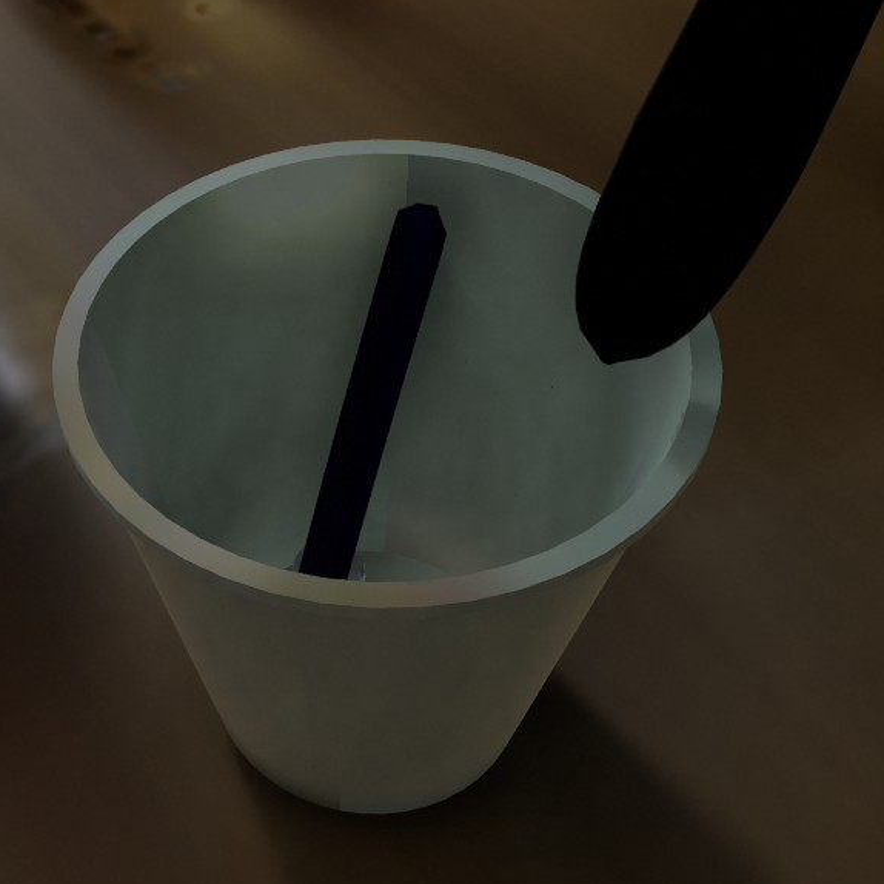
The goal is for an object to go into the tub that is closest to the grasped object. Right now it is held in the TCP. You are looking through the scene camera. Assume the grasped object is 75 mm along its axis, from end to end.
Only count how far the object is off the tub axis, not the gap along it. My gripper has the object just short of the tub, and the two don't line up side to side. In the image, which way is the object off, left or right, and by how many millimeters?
Right, 25.3 mm
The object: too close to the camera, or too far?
Too close
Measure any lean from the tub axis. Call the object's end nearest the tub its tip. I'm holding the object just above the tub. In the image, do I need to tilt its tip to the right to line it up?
Yes
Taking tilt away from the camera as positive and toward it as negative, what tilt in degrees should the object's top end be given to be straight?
-11°
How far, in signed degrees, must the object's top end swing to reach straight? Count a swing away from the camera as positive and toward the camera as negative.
-11°
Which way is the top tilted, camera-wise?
Away from the camera.
